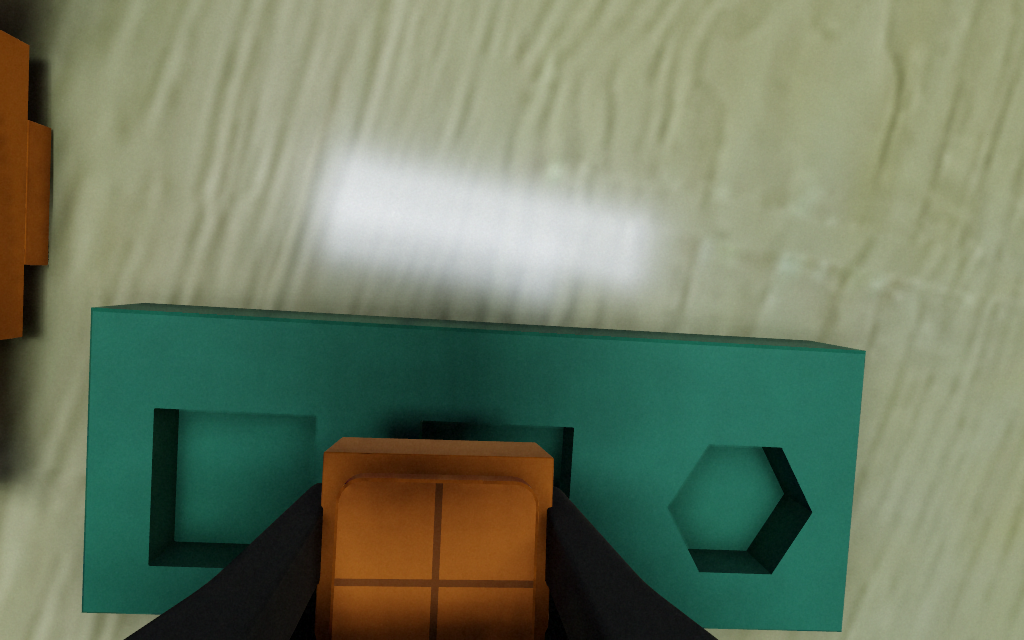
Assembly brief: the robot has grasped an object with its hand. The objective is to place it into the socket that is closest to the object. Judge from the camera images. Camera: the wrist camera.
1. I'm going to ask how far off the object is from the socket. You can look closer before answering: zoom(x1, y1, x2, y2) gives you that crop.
zoom(130, 240, 530, 640)
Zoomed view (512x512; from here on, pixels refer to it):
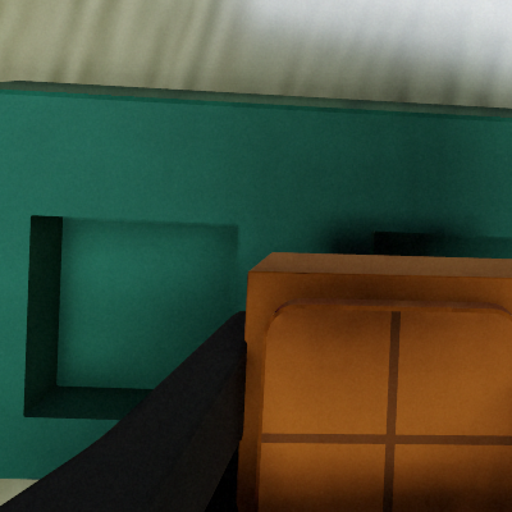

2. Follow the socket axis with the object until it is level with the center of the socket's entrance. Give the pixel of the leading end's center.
(397, 303)

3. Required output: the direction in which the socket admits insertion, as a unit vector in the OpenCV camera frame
[-0.07, -0.06, 1.00]

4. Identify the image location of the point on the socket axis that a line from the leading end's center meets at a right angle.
(479, 421)

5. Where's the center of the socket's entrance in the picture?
(464, 333)

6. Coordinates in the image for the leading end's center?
(391, 382)

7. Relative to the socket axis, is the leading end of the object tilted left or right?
Left

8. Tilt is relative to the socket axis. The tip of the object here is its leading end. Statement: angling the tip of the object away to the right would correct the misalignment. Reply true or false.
true

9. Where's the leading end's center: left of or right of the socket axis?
Left

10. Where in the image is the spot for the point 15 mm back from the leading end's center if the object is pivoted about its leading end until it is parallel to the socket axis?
(388, 429)

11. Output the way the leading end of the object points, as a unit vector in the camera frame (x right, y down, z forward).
[-0.10, 0.05, 0.99]

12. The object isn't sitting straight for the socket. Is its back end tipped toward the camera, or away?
Toward

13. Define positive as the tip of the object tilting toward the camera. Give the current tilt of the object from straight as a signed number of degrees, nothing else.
-6

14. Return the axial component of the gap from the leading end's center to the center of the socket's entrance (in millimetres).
37.6

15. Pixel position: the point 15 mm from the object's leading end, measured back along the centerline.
(391, 415)

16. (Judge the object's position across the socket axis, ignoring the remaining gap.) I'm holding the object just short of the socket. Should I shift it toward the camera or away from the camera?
I should shift it away from the camera.

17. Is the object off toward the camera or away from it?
toward

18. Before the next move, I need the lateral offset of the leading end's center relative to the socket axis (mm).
12.3
